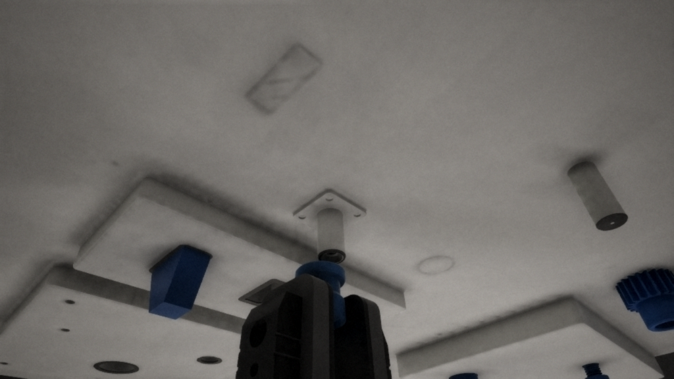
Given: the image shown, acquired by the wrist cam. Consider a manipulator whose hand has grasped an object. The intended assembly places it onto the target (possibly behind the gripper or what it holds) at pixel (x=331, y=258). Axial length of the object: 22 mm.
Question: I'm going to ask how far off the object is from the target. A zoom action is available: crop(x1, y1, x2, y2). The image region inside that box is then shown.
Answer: crop(260, 240, 360, 340)
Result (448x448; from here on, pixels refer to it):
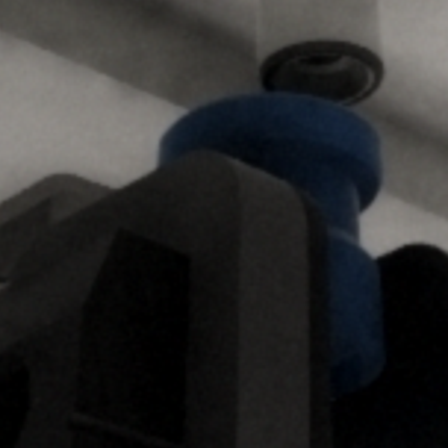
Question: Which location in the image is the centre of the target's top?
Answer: [321, 81]
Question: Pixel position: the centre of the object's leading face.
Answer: [269, 143]
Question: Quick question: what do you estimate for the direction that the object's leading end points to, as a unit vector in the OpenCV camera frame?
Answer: [-0.04, -0.77, 0.64]
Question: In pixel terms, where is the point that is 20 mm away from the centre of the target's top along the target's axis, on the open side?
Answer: [335, 379]
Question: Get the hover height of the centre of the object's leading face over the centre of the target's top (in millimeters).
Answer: 3.7
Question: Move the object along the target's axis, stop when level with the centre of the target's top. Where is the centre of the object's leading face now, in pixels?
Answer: [268, 93]
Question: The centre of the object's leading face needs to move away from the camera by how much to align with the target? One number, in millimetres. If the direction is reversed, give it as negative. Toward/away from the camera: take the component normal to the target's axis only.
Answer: -1.3
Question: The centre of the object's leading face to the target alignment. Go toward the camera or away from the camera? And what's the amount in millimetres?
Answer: 1.3 mm toward
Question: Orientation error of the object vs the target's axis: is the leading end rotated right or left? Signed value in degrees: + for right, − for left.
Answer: 0
